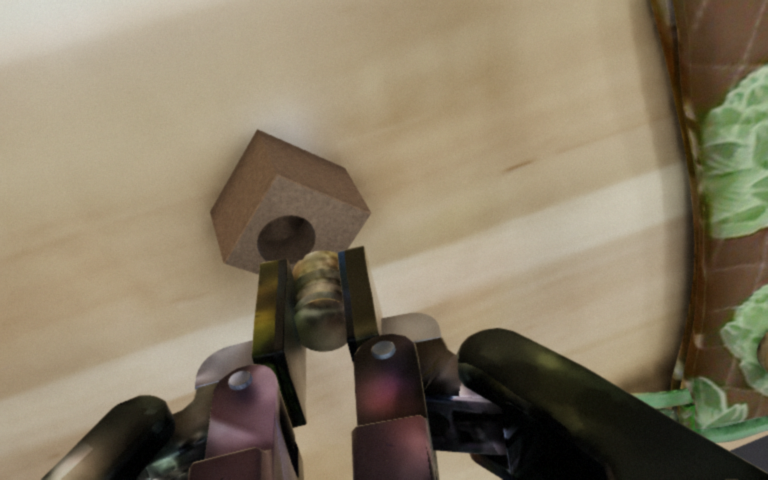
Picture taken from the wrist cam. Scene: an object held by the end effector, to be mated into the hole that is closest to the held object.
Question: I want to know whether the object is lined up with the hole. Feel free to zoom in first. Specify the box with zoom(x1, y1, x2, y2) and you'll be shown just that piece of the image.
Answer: zoom(160, 110, 420, 370)
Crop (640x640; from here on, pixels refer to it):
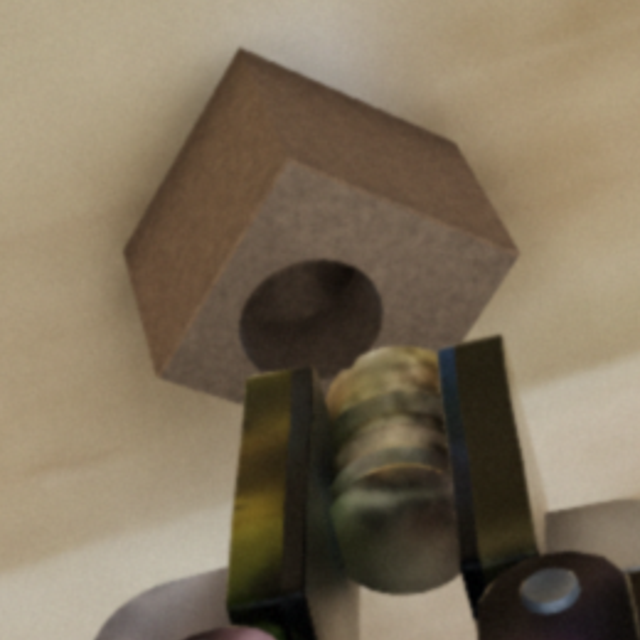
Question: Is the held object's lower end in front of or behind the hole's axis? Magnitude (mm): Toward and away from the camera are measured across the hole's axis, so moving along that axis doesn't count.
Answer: in front, 6.5 mm
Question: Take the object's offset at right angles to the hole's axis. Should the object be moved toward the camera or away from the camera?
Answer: away from the camera
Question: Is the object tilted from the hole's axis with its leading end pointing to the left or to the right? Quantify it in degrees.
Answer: right, 11 degrees
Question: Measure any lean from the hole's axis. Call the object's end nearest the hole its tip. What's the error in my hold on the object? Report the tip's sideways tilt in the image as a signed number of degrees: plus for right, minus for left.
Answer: 11°
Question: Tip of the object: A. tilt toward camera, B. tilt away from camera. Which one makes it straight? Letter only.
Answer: A
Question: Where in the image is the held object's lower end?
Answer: [400, 405]
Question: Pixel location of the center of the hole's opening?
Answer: [311, 322]
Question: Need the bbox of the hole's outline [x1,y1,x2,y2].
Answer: [239, 259, 382, 382]
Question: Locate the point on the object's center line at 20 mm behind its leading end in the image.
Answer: [406, 520]
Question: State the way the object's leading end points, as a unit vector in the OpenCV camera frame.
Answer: [-0.10, -0.49, 0.87]
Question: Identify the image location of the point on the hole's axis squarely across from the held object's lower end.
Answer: [370, 470]
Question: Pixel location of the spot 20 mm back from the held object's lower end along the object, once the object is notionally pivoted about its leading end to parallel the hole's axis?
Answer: [453, 528]
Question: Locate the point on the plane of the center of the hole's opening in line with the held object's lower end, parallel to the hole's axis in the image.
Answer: [337, 261]
